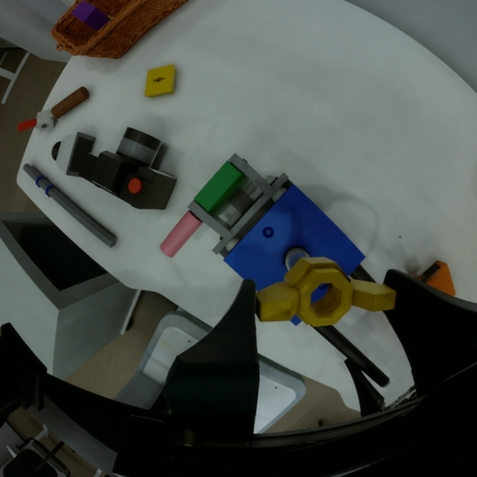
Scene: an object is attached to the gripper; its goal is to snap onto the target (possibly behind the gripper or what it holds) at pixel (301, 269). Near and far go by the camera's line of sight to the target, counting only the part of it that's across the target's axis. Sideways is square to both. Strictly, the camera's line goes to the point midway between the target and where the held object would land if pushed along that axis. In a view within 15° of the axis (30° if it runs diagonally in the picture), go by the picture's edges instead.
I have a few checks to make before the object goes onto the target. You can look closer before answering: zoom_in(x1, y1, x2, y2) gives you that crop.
zoom_in(260, 230, 360, 330)
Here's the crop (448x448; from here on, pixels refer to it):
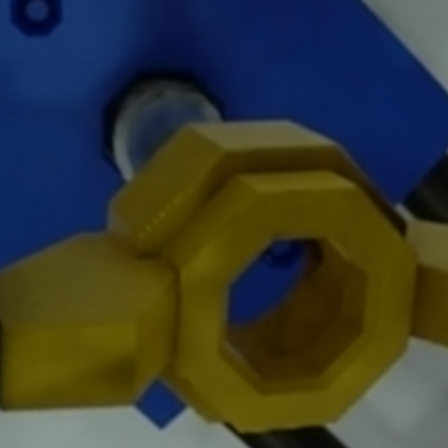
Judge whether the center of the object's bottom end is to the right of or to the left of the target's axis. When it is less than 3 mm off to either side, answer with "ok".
ok
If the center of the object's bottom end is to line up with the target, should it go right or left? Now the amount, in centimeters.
0.10 cm left
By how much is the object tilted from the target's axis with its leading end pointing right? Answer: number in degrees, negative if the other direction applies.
-7.6
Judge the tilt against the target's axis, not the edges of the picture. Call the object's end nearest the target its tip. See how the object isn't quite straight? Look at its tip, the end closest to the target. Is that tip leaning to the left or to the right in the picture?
Left
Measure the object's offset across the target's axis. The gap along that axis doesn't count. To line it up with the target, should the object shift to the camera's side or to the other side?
the camera's side
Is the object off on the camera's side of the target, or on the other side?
the other side
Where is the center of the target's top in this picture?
(186, 174)
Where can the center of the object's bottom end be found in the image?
(230, 247)
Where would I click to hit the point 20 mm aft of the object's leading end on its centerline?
(280, 294)
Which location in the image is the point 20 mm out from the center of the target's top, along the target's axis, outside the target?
(203, 208)
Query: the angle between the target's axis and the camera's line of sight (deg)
15.1
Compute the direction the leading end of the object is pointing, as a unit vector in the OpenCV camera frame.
[0.00, -0.08, 1.00]
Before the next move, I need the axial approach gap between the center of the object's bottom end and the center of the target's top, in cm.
2.56
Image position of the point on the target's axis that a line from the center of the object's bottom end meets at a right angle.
(208, 219)
